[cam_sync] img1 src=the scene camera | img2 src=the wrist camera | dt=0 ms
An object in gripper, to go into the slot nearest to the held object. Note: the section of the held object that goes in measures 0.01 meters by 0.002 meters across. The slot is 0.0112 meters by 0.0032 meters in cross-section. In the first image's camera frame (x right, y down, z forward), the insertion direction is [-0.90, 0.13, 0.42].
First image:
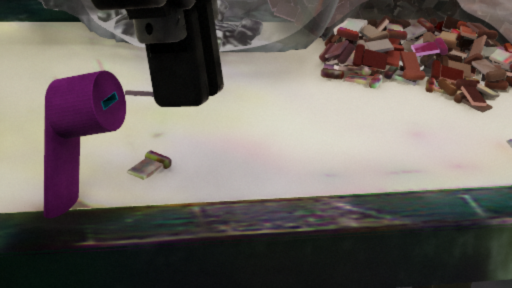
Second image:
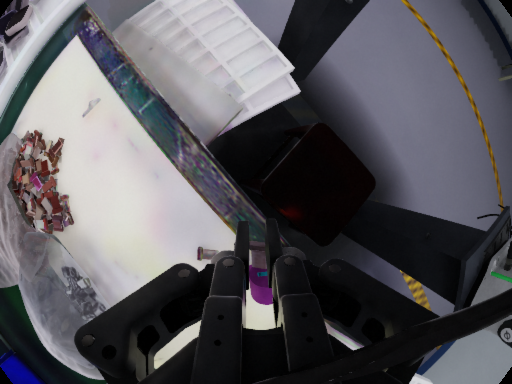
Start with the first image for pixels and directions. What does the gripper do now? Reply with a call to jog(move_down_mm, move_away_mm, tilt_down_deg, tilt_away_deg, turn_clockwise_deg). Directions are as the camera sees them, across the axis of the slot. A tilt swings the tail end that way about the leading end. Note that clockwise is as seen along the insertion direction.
jog(1.5, -4.7, -11, -1, -24)

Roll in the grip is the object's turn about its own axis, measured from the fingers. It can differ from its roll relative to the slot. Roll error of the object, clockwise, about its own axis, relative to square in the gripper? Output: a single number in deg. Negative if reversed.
18.7

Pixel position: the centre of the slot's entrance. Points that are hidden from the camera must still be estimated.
(109, 100)

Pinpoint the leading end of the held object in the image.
(131, 93)

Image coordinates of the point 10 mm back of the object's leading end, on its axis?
(152, 94)

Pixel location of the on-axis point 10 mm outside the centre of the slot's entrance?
(130, 97)

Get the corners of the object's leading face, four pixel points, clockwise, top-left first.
(125, 90), (137, 91), (136, 96), (124, 95)

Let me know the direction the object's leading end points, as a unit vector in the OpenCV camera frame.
[-0.92, -0.07, 0.38]

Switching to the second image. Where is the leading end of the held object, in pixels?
(259, 267)

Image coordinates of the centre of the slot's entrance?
(266, 273)

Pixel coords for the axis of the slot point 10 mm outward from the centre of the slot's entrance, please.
(266, 264)

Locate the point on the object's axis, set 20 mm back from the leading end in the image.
(258, 242)

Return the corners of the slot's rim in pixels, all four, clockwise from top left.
(258, 272), (274, 270), (274, 274), (258, 276)

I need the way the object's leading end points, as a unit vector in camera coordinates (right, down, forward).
[0.03, 0.95, 0.30]

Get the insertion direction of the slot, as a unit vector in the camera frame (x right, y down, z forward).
[0.04, 0.87, 0.49]

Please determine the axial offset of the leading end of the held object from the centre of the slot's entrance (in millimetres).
7.7 mm

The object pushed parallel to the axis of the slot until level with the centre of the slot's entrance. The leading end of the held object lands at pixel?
(259, 274)

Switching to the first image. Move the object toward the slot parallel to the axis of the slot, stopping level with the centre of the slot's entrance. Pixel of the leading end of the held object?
(115, 96)

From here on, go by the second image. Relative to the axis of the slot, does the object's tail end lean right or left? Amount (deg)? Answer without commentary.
right, 0.8°

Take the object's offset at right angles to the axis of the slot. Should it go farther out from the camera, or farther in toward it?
Farther out from the camera, 0.7 mm.

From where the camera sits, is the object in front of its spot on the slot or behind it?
in front
